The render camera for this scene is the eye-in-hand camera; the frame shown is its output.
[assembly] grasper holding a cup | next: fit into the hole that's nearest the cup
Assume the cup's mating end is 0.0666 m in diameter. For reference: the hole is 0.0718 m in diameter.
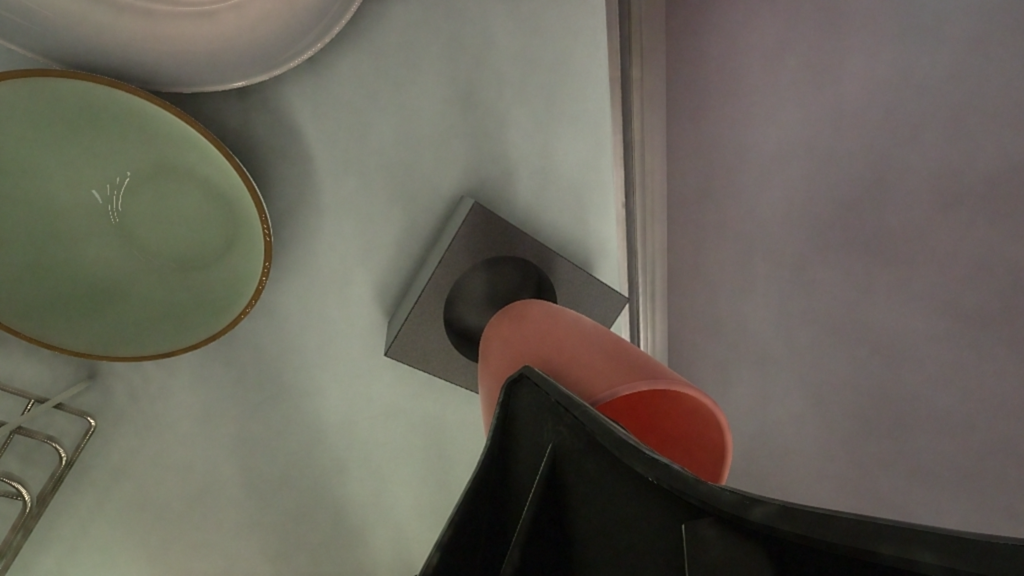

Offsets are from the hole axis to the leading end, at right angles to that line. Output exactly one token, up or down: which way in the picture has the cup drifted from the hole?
down
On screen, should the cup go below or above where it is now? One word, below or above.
above
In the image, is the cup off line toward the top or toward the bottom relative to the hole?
Toward the bottom
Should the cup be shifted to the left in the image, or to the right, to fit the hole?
It should be shifted to the left.
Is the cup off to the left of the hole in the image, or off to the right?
It's off to the right.
